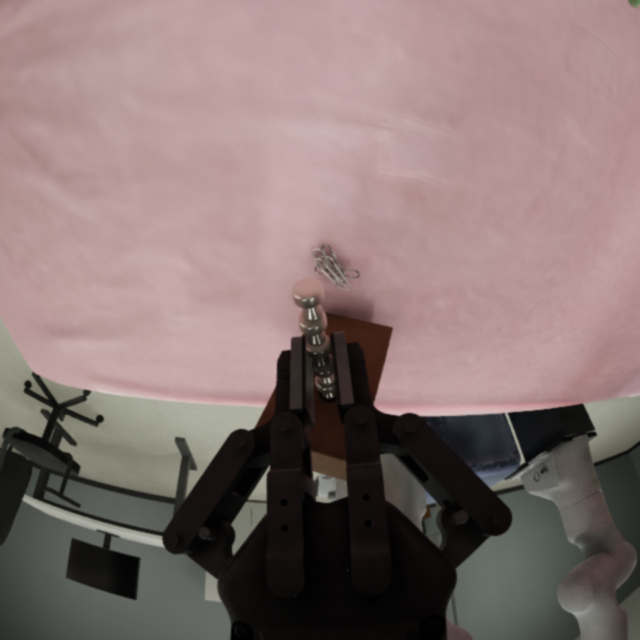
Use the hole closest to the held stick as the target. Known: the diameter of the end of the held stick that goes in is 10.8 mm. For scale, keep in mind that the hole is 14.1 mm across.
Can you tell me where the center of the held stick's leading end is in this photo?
(329, 393)

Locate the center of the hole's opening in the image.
(330, 391)

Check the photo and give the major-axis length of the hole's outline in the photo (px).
24 px

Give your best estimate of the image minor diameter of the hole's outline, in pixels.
20 px

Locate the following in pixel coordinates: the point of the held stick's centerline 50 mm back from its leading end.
(316, 341)

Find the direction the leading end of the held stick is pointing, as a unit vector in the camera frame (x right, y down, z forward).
[0.14, 0.64, 0.75]

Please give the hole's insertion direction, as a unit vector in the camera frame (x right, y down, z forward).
[0.00, 0.72, 0.69]

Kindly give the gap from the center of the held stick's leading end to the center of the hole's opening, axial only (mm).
5 mm

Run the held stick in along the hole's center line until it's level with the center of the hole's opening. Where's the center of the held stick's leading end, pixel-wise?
(329, 398)

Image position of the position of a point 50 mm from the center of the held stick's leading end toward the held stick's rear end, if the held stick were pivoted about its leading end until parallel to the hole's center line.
(331, 332)

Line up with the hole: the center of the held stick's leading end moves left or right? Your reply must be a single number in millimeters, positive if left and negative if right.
0

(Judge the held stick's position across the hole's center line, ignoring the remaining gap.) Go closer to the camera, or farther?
Farther.

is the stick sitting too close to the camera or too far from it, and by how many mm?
too close to the camera, 4 mm

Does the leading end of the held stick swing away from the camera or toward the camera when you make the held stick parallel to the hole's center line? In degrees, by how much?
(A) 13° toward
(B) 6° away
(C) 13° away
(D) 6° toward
D

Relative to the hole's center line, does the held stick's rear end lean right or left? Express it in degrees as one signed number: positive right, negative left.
-7
